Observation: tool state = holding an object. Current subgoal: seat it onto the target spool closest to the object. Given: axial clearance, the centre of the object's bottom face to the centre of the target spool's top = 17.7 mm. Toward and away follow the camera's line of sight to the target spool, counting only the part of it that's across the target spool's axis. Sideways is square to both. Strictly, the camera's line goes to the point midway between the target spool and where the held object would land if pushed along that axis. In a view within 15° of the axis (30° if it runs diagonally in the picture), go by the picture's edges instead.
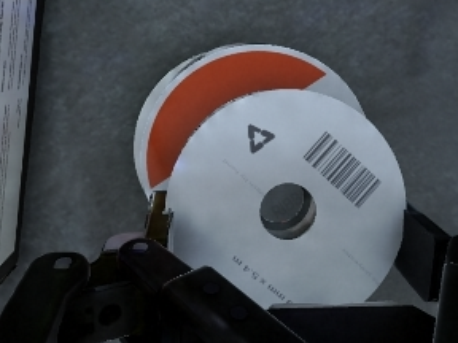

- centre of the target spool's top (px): [257, 161]
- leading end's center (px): [278, 196]
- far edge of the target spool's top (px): [300, 260]
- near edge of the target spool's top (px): [210, 54]
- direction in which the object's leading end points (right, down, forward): [-0.07, -0.01, 1.00]
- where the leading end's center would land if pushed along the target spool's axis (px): [270, 180]
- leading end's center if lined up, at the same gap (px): [263, 175]
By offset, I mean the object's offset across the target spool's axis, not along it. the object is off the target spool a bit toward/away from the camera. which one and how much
away, 10.1 mm
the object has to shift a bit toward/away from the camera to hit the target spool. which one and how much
toward, 10.1 mm
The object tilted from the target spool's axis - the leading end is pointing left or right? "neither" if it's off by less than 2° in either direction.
left
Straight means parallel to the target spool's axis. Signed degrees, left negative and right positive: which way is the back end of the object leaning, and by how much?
+5°
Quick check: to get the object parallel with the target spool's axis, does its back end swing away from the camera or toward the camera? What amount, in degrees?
away, 7°
